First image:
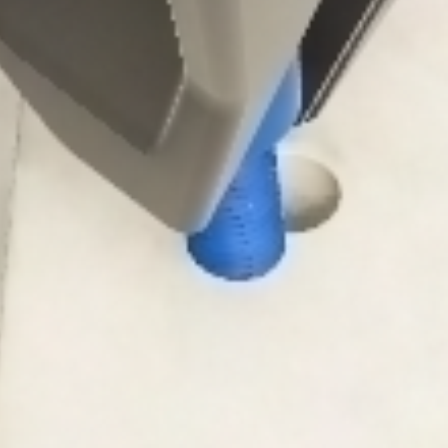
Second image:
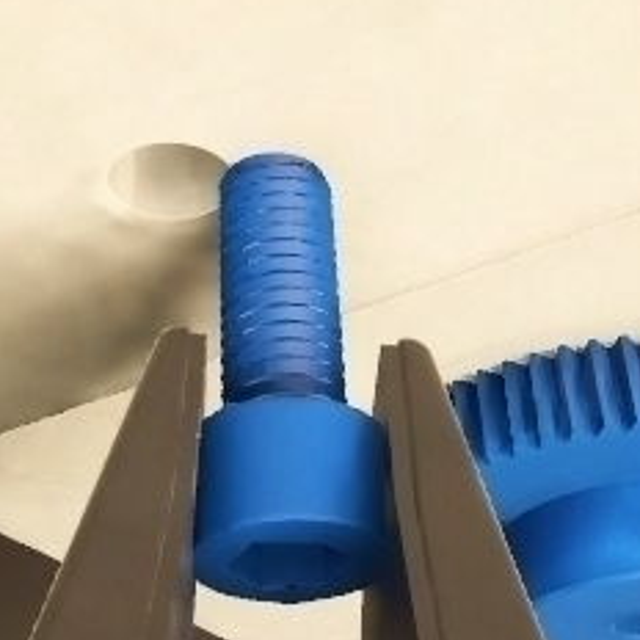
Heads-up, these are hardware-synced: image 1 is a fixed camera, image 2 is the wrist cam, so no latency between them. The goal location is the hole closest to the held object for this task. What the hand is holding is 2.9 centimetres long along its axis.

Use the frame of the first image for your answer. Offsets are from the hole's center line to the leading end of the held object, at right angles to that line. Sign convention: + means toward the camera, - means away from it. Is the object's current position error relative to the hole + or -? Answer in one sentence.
The error is +.

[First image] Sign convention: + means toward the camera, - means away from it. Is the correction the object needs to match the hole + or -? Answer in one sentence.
The correction is -.

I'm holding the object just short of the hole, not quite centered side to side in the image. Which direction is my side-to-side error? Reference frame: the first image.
Leftward.

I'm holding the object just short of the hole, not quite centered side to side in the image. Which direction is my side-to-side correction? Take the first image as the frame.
Rightward.
